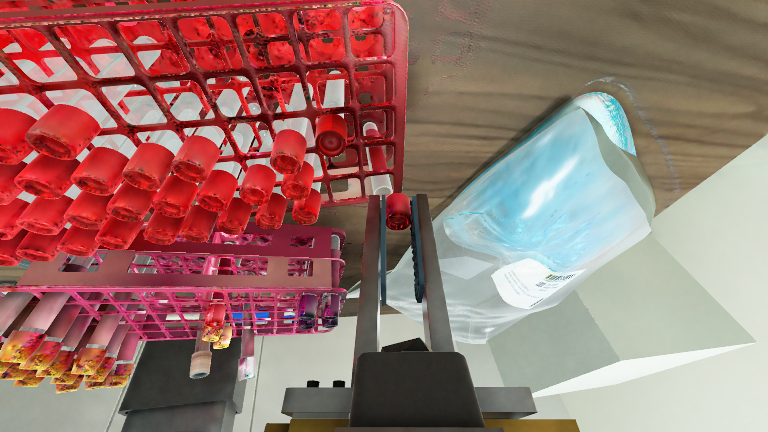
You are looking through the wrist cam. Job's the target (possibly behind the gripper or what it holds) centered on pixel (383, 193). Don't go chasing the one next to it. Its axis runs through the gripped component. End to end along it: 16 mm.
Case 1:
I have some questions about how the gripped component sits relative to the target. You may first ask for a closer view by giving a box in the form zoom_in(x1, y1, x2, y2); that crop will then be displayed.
zoom_in(330, 150, 430, 250)
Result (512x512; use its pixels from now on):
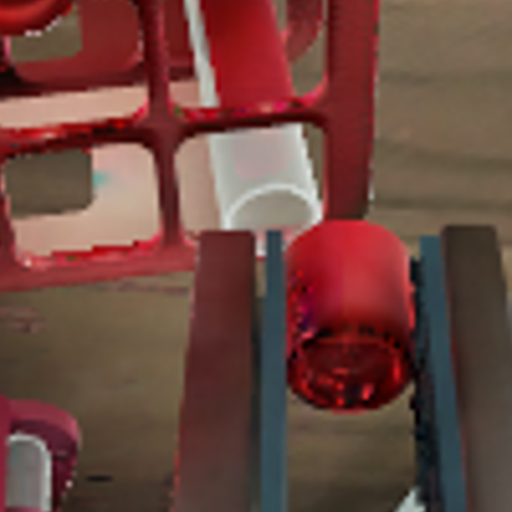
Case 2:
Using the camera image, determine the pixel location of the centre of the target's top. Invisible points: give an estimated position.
(272, 221)
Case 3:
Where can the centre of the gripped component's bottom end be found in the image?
(345, 264)
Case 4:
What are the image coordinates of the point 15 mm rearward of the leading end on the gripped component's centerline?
(349, 366)
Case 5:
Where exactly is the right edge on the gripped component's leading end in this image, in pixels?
(409, 256)
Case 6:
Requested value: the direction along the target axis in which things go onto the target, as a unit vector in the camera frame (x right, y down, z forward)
[-0.15, -0.74, 0.65]
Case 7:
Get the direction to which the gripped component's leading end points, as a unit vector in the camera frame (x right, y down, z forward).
[0.00, -0.75, 0.66]
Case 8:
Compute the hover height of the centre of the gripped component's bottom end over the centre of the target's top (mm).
5 mm
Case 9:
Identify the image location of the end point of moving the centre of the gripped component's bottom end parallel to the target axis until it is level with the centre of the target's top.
(336, 230)
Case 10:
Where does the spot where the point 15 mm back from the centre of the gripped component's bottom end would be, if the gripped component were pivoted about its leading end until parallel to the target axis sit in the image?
(370, 364)
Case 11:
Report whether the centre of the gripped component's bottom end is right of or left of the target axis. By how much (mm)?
Right, 7 mm
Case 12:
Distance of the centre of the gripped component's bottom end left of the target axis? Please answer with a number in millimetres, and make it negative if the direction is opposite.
-7
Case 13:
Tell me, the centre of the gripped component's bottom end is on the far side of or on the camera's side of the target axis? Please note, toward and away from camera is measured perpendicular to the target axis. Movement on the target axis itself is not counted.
Far side
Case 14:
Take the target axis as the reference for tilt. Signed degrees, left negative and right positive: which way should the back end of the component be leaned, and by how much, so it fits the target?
+9°
